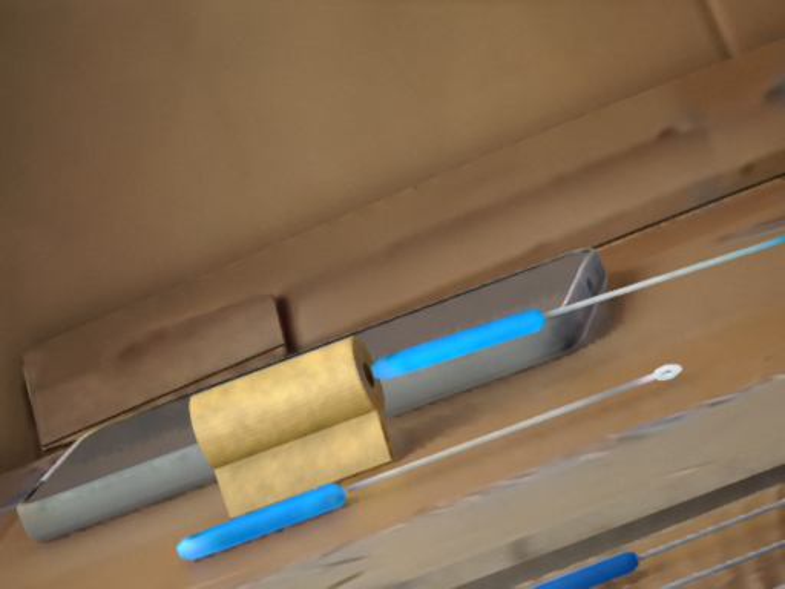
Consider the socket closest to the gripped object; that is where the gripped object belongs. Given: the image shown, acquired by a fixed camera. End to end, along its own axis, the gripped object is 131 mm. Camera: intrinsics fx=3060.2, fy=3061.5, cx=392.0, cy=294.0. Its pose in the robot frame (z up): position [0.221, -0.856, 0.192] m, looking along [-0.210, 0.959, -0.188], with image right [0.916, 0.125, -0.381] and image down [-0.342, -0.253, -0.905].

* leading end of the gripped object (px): (372, 372)
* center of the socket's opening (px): (368, 374)
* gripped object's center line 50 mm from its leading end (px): (562, 311)
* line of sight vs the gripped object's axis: 84°
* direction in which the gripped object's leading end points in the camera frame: [-0.95, 0.31, 0.10]
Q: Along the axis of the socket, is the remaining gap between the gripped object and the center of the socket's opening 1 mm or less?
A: yes
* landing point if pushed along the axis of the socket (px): (369, 373)
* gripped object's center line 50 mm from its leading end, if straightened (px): (557, 303)
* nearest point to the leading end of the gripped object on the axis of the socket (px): (371, 373)
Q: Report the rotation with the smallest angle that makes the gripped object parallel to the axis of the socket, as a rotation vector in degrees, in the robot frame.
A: [0, -4, -6]
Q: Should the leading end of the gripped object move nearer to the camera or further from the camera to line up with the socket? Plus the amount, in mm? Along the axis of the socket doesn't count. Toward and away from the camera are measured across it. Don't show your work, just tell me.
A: nearer, 1.9 mm
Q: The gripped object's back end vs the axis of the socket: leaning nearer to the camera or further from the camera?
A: further
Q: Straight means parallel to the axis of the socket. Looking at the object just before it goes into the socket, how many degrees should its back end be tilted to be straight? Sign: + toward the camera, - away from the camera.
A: +7°
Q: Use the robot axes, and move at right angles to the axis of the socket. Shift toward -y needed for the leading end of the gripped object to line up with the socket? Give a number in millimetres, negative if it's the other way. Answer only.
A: 1.9
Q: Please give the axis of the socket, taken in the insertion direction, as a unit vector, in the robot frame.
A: [-1.00, 0.00, 0.00]
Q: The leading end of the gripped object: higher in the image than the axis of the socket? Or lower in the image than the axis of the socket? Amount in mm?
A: higher, 0.3 mm
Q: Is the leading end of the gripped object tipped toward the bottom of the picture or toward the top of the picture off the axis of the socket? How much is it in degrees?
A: up, 2°
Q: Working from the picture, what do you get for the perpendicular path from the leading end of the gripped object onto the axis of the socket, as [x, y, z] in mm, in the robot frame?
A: [0.0, -1.9, 0.1]
